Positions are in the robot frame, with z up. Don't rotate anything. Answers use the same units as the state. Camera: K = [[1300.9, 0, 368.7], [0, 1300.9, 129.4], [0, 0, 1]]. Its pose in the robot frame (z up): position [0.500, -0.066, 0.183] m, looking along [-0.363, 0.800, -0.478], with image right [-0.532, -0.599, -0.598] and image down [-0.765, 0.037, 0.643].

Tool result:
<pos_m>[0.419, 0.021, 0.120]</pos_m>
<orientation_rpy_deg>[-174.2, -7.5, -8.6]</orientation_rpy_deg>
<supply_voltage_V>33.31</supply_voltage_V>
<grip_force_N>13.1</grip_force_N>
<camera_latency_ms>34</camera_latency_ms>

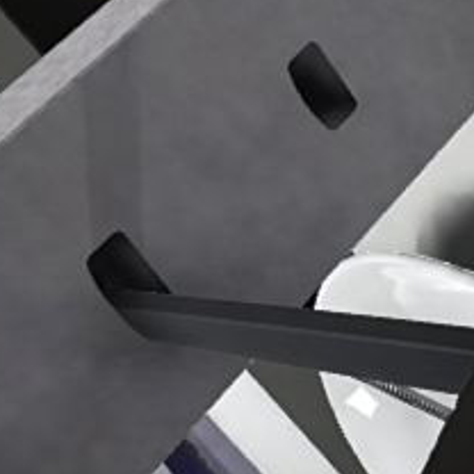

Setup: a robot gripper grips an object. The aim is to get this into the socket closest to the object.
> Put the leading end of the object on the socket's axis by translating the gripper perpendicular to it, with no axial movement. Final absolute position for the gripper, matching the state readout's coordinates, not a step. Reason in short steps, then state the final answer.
Now at [0.419, 0.021, 0.120]
Move by [0.003, 0.000, -0.004]
x: 0.419 + 0.003 = 0.422
y: 0.021 + 0.000 = 0.021
z: 0.120 - 0.004 = 0.116
So: [0.422, 0.021, 0.116]
